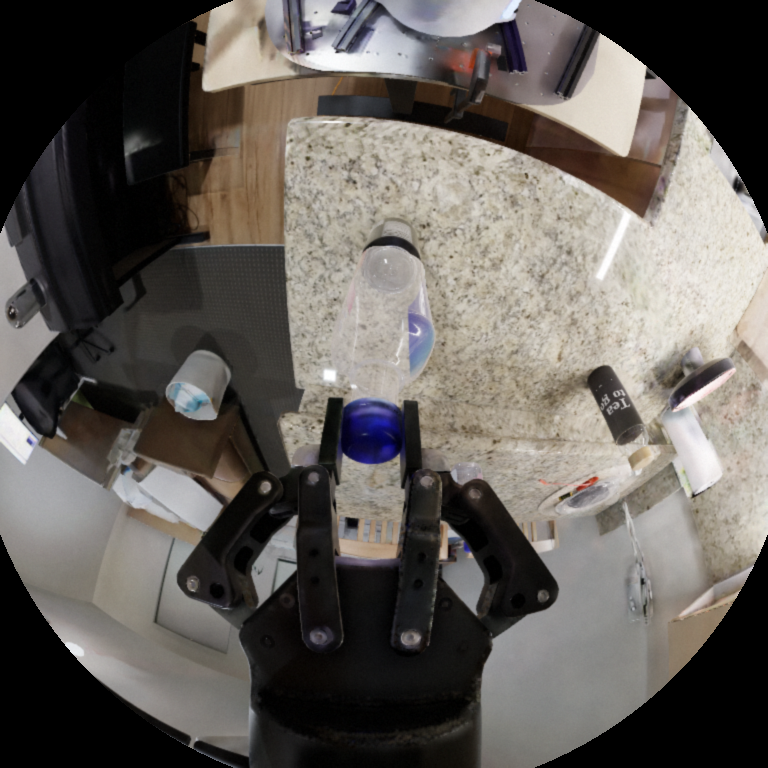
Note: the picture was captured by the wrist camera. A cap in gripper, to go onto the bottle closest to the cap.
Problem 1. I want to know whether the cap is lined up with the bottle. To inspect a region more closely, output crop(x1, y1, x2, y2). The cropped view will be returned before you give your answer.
crop(330, 370, 430, 470)
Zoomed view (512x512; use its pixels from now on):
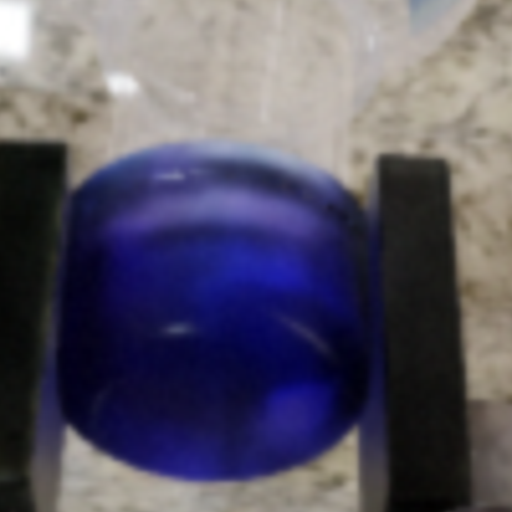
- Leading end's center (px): [214, 242]
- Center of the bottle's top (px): [224, 199]
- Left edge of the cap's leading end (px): [58, 231]
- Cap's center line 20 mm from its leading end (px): [208, 417]
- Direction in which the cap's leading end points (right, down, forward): [0.00, -0.71, 0.70]
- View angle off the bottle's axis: 51°
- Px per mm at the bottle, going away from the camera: 6.2
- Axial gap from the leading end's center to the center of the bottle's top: 7 mm
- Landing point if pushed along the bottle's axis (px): [220, 185]
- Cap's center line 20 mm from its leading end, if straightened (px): [196, 417]

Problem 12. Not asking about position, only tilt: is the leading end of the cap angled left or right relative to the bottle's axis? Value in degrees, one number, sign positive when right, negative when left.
-3

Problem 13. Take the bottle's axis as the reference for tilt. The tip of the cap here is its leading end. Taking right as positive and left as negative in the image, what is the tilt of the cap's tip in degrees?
-3°

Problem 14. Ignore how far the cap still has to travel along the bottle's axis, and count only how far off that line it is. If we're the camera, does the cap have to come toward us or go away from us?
away from us

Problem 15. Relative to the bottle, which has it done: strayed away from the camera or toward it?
toward
